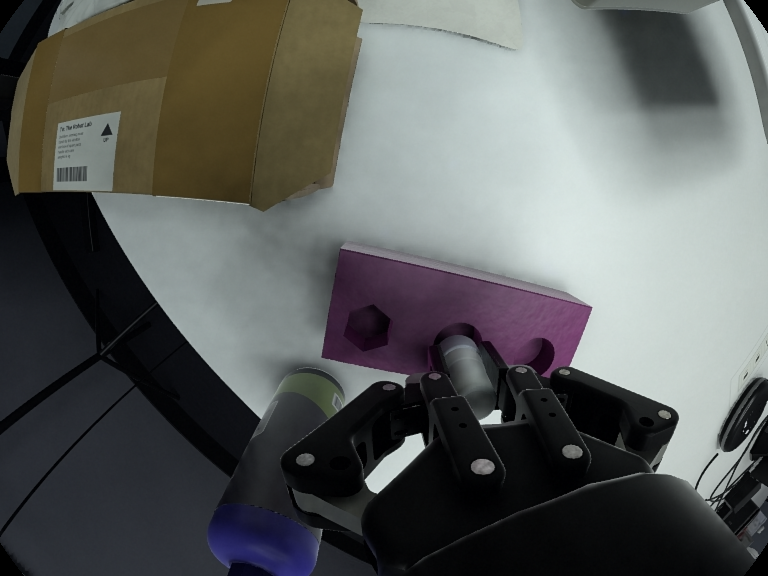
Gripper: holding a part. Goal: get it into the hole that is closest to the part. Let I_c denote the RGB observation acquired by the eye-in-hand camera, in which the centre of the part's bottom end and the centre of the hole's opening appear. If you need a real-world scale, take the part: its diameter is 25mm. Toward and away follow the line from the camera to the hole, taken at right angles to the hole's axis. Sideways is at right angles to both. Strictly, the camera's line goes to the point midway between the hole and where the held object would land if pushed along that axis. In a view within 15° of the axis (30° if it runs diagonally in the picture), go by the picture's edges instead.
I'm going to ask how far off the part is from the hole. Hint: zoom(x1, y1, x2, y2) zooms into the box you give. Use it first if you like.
zoom(390, 290, 520, 420)
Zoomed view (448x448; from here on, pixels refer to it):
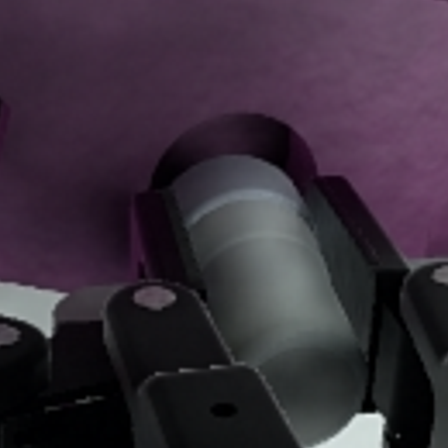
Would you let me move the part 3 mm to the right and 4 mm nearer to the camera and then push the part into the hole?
Not yet. Tilt the part's rear end 3° further from the camera, pivoting on its leading end. Then make that move, and guide it straight in.
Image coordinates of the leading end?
(227,224)
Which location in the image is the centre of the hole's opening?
(234,193)
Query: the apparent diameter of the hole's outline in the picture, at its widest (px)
175 px
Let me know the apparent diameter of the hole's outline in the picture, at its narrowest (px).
151 px
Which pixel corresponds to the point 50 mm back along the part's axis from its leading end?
(296,392)
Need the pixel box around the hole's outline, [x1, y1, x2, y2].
[148, 112, 318, 269]
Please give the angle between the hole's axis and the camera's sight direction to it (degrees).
29°
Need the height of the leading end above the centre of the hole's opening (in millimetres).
1 mm
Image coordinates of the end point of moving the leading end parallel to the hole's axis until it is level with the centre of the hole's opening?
(226,222)
